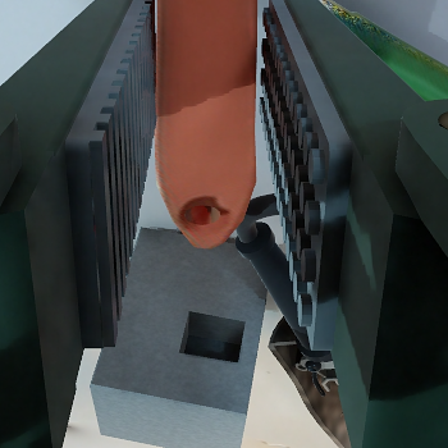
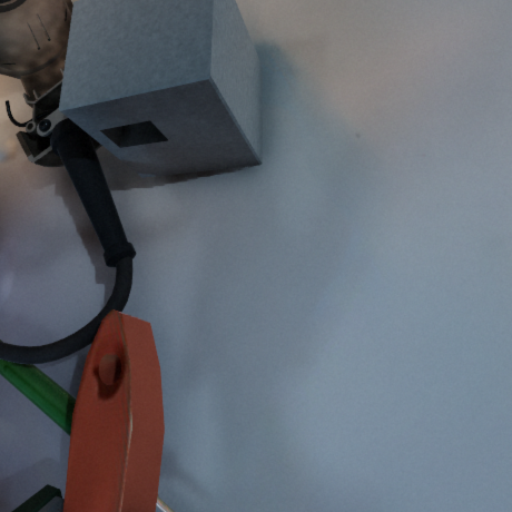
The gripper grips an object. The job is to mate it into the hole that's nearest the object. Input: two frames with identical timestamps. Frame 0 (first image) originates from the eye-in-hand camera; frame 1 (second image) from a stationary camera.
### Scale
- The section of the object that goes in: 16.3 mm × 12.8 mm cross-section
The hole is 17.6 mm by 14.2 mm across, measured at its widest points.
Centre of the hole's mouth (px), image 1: [212, 336]
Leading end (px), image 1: [205, 226]
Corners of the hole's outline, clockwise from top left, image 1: [188, 311], [245, 321], [237, 364], [178, 352]
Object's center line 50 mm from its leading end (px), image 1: [215, 82]
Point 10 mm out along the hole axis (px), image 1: [214, 320]
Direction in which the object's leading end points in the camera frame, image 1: [-0.07, 0.56, 0.83]
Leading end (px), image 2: [129, 314]
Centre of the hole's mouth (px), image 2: [134, 135]
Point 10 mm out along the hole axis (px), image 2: [131, 164]
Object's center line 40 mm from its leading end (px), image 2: [106, 476]
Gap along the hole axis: 55.2 mm
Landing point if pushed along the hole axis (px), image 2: [144, 132]
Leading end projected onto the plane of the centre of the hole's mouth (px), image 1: [199, 336]

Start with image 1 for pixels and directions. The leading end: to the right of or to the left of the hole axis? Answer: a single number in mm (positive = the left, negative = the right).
3.9

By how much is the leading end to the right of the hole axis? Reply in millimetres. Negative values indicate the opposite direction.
-3.9

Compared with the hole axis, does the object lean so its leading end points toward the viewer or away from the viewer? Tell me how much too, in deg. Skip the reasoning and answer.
Away, 5°

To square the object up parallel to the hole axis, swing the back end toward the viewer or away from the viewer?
Away

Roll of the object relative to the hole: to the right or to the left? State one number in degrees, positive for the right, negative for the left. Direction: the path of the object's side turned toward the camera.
12

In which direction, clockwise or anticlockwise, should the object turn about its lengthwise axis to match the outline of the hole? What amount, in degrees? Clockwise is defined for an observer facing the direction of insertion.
Clockwise, 12°
